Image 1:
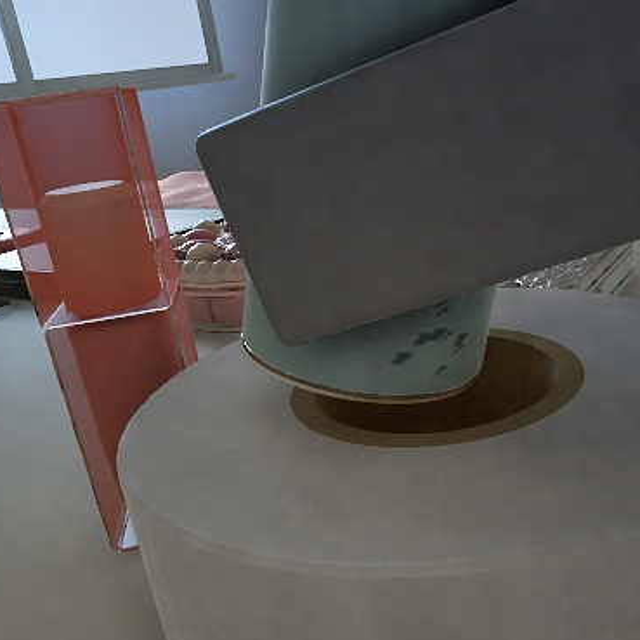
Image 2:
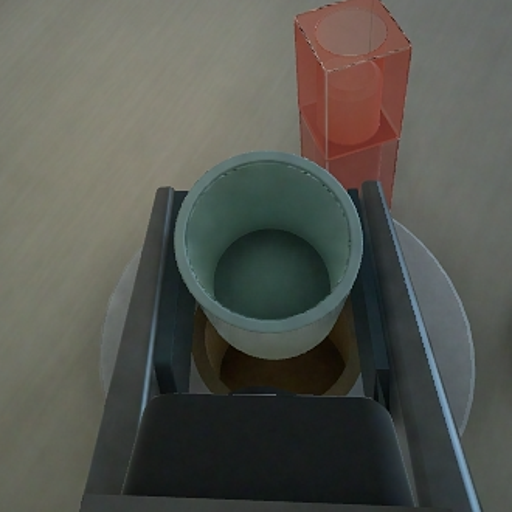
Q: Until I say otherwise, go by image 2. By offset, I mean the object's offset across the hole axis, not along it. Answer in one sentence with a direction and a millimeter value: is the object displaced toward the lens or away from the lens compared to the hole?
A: It is displaced 9.6 mm away from the lens.

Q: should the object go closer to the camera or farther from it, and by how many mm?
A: closer to the camera, 9.6 mm

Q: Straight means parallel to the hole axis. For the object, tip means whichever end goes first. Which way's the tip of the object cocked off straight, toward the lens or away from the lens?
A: Away

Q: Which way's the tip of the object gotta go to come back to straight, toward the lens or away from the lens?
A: Toward
